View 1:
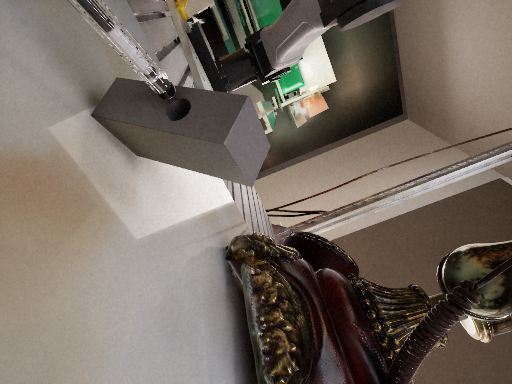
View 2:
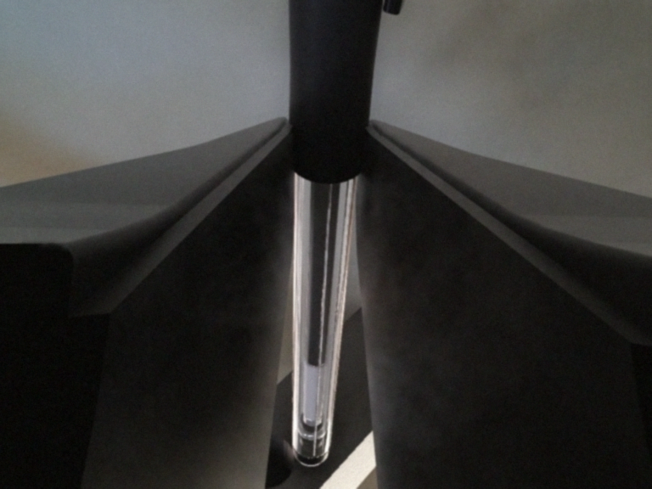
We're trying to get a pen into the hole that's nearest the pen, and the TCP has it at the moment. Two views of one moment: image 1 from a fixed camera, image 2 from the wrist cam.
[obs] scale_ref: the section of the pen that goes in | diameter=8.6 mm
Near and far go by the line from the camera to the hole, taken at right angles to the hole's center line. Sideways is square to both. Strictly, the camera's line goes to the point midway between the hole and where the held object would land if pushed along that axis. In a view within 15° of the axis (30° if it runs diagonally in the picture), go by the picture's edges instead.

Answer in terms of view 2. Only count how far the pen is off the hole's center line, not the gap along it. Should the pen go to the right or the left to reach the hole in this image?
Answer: The left

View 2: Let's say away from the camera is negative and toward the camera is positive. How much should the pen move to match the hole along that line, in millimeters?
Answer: +2 mm

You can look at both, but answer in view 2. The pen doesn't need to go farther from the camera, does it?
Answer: No, it doesn't.

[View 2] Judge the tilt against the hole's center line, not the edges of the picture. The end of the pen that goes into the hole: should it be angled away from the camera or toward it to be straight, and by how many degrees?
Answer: Away from the camera, 5°

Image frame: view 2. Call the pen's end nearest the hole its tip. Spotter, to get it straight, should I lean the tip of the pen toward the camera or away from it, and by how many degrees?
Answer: Away from the camera, 5°
